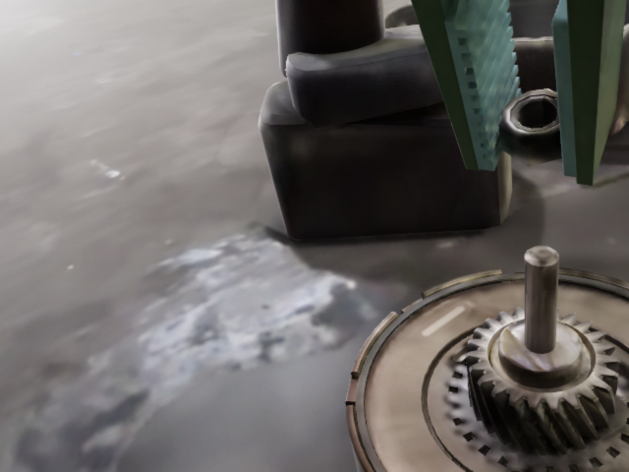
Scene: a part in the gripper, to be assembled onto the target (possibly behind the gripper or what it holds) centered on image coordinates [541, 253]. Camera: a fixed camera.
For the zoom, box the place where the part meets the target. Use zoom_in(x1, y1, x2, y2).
zoom_in(349, 30, 629, 310)
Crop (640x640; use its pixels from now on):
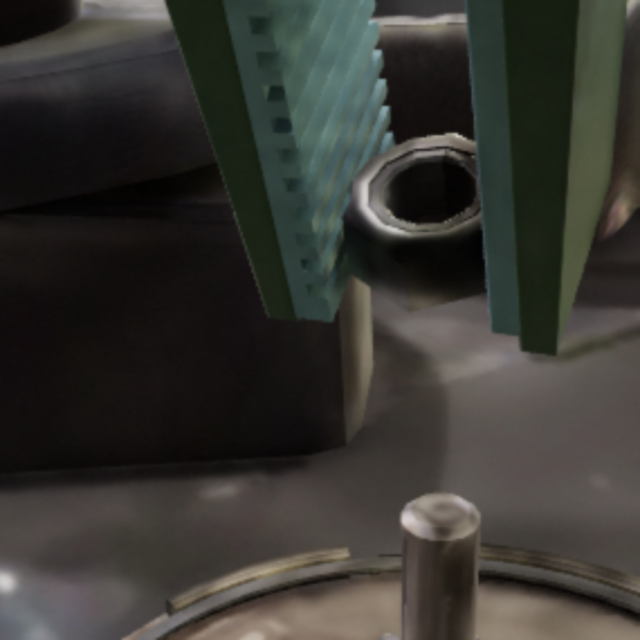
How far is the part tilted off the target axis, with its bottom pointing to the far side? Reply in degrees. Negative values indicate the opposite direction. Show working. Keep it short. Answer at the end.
If it were straight, the part would be seen about 62° from end-on
It's seen about 44° from end-on
Its upper end leans 62 - 44 = 18° to the near side, so its bottom points to the far side
=> 18
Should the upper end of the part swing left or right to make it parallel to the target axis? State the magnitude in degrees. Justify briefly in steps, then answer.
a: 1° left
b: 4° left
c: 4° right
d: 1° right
Bottom at x=434, y=245
10 mm back along its center line: x=428, y=177
If it were straight, that would be at x=436, y=159
The difference has a component of 7.1 px left
At about 10.2 px/mm, that's 7.1 / 10.2 = 0.7 mm
Its upper end leans asin(0.7 / 10) = 4° that way, so its bottom points right
=> c
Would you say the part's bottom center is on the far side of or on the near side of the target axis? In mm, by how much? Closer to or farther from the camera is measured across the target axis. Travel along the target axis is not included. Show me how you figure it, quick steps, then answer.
Bottom at x=434, y=245, target at x=440, y=510
Gap along the axis ≈ 35.5 mm
Pushed straight on, it lands at x=430, y=508
Its miss has a component of 1.6 px to the far side
Scale that way ≈ 5.05 px/mm
Offset = 1.6 / 5.05 = 0.3 mm
=> 0.3 mm to the far side
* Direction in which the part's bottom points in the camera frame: [0.31, 0.59, 0.74]
